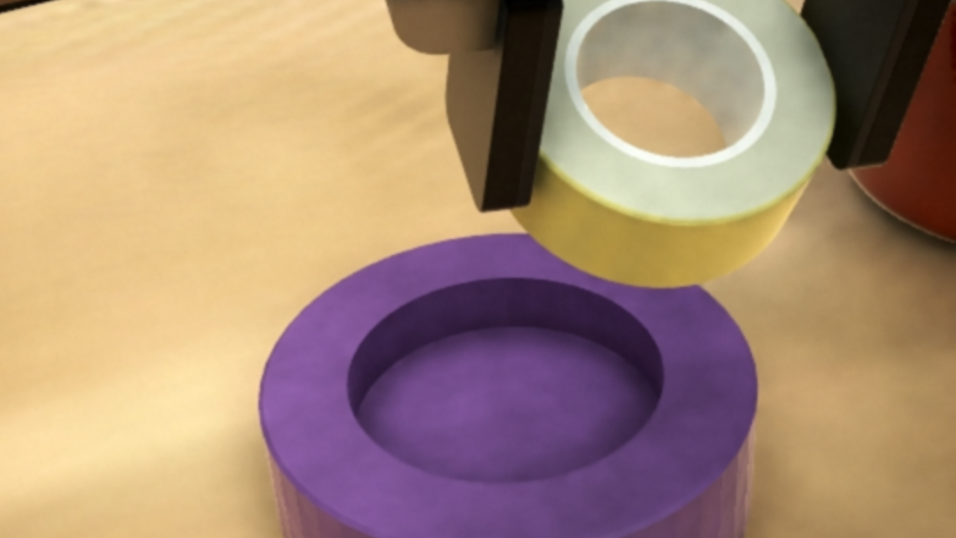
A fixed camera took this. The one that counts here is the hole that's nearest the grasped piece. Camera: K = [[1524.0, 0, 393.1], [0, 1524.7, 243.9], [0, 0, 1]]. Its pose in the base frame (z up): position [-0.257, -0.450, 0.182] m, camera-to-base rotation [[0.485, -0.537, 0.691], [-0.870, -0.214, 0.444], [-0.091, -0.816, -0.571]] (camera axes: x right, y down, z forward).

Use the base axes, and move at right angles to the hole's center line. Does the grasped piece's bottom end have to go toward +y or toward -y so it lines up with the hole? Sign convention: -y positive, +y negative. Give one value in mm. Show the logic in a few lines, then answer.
Move to the right ≈ -21.6 mm, along [0.42, -0.91, 0.00]
Move away from the viewer ≈ 1.3 mm, along [0.91, 0.42, 0.00]
y: -21.6 × -0.91 + 1.3 × 0.42 = 20.2 mm
So: -20.2

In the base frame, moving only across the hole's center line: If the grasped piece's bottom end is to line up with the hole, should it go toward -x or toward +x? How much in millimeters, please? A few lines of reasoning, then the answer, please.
Move to the right ≈ -21.6 mm, along [0.42, -0.91, 0.00]
Move away from the viewer ≈ 1.3 mm, along [0.91, 0.42, 0.00]
x: -21.6 × 0.42 + 1.3 × 0.91 = -7.9 mm
So: -x, 7.9 mm

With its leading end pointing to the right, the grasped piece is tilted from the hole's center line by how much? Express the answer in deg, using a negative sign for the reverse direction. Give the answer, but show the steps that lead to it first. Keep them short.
Leading end at (640, 149)
10 mm back along its center line: (656, 110)
If it were straight, that would be at (640, 88)
The difference has a component of 14.1 px to the right
At about 7.32 px/mm, that's 14.1 / 7.32 = 1.9 mm
Its top leans asin(1.9 / 10) = 11° that way, so its leading end points to the left
So: -11

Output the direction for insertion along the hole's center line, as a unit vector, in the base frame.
[0.00, 0.00, -1.00]

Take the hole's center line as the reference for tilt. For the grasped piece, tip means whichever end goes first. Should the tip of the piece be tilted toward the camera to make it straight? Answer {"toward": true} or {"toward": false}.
{"toward": true}

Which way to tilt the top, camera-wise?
Away from the camera.

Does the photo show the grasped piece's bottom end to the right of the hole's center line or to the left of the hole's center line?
right

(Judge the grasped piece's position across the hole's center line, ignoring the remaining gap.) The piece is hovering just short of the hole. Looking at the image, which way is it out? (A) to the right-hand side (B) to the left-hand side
A

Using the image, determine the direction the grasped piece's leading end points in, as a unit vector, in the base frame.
[0.31, 0.35, -0.88]

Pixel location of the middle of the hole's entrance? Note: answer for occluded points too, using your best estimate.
(503, 371)

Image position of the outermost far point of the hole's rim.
(506, 277)

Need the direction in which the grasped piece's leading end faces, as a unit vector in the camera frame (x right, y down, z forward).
[-0.08, 0.48, 0.87]

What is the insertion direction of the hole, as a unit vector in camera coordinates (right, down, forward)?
[0.09, 0.82, 0.57]

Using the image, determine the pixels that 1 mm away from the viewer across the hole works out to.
4.0

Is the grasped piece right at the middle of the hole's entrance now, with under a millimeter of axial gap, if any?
no

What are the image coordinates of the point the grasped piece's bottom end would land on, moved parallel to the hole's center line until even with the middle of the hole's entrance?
(640, 374)
